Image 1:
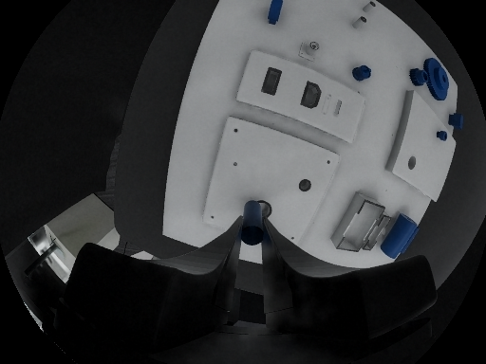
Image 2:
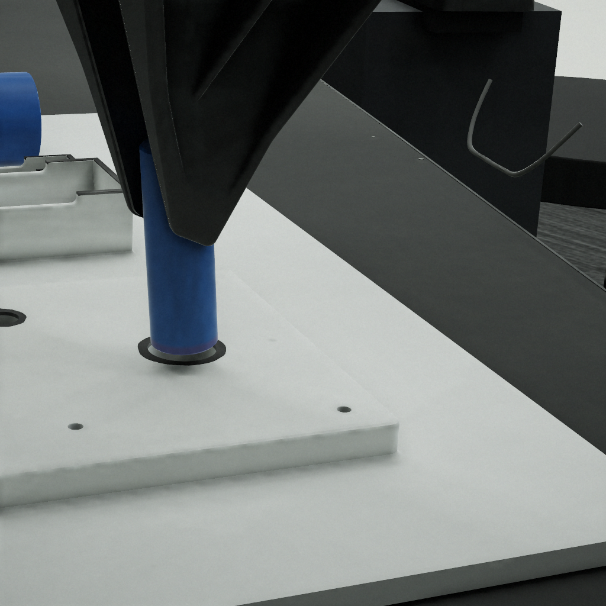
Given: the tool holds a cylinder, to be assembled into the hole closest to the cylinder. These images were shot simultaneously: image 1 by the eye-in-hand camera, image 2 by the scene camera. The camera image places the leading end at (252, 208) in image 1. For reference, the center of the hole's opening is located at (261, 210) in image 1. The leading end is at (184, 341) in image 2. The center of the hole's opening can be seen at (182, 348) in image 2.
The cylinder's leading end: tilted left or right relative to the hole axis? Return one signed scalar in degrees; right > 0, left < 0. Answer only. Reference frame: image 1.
0

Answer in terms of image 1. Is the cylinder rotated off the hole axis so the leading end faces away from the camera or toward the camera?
Away

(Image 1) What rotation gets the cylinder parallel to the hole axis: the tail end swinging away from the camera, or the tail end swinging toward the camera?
Away

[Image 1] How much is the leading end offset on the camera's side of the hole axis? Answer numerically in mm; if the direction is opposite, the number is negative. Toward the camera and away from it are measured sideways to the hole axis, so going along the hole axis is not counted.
+6.2

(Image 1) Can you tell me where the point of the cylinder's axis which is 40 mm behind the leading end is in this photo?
(252, 229)

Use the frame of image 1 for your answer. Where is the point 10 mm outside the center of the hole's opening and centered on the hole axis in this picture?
(261, 215)

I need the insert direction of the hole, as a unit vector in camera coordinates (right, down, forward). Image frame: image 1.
[0.06, -0.34, 0.94]

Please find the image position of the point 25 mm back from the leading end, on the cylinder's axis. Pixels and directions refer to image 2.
(179, 244)

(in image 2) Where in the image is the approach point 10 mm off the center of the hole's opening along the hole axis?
(183, 310)

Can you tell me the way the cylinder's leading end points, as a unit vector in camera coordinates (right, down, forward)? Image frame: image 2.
[0.02, 0.92, 0.40]

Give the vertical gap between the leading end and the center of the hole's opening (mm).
5.8 mm

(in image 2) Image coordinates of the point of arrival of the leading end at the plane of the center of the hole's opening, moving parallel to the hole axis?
(183, 364)

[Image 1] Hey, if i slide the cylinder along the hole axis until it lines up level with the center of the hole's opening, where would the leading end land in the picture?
(252, 205)

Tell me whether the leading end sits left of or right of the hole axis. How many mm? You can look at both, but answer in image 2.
Right, 0.5 mm

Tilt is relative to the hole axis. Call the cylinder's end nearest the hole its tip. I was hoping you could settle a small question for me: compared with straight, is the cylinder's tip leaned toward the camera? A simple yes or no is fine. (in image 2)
No

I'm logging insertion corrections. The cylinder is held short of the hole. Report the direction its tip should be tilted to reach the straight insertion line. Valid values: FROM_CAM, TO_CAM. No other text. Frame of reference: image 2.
TO_CAM
